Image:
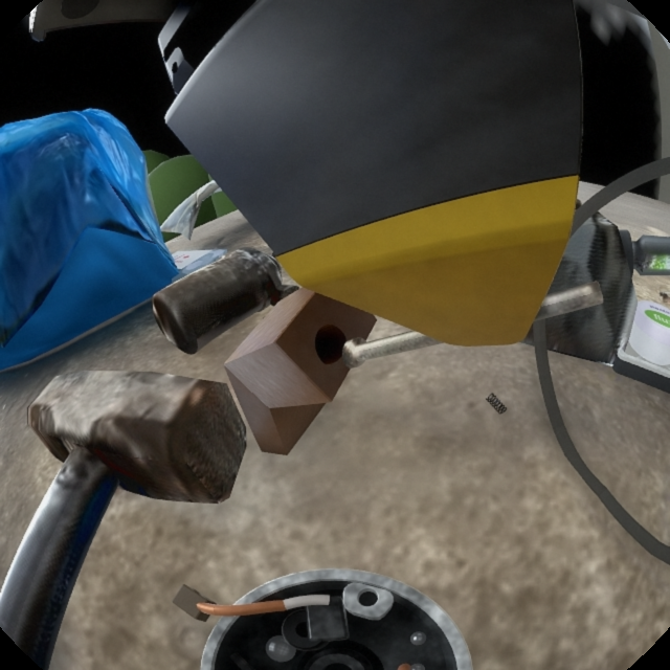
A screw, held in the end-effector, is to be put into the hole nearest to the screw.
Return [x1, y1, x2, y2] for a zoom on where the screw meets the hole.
[250, 270, 440, 460]
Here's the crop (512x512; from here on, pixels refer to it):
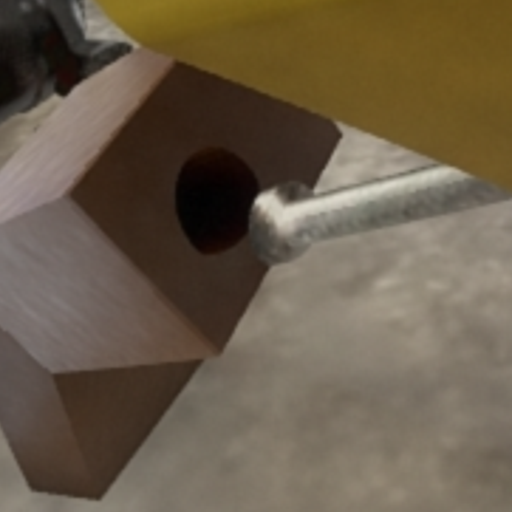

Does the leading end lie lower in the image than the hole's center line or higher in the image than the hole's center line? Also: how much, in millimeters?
4.3 mm lower

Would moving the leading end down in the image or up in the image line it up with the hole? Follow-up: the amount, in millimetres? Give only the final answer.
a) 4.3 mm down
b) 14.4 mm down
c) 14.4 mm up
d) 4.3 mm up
d

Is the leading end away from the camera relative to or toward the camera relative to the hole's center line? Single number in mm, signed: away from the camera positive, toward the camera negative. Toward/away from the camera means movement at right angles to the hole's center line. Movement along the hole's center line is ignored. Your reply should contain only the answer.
3.6

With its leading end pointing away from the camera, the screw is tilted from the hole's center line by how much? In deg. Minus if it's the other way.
0.5
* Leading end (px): (273, 224)
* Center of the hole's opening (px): (216, 198)
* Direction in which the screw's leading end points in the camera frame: [-0.66, 0.20, 0.72]
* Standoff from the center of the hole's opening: 3.3 mm
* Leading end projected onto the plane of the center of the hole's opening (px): (252, 230)
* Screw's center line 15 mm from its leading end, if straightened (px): (386, 192)
